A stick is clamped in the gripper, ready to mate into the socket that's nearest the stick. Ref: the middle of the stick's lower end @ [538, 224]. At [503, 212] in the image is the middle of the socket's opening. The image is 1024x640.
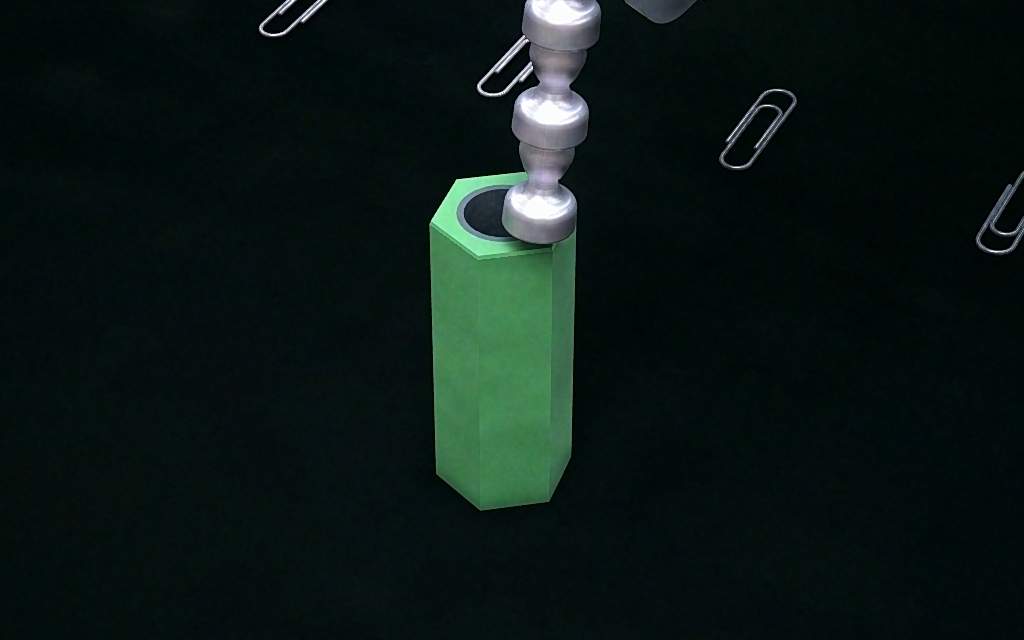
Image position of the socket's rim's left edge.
[463, 212]
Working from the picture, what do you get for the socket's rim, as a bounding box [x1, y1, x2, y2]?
[463, 188, 543, 237]
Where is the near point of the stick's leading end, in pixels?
[538, 245]
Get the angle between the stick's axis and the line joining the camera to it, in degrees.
57 degrees
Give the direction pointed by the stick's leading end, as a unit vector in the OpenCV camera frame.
[-0.09, 0.81, 0.58]
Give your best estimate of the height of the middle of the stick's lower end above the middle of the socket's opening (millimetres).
2.5 mm
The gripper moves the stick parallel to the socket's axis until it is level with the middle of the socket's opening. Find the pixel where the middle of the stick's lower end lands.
[538, 238]
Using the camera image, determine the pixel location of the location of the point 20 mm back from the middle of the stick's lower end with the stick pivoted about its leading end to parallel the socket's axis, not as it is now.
[539, 111]
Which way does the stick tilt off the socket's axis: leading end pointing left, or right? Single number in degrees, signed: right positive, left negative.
-5
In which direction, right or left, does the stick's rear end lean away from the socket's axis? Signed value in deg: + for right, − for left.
5
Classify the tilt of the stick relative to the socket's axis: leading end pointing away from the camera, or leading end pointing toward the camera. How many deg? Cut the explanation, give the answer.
toward, 4 degrees
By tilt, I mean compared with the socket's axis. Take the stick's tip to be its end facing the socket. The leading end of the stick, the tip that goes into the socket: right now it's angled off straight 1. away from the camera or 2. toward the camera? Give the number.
2
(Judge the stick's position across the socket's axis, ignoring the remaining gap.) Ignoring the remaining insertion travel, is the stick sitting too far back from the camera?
No.
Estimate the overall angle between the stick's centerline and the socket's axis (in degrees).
7 degrees
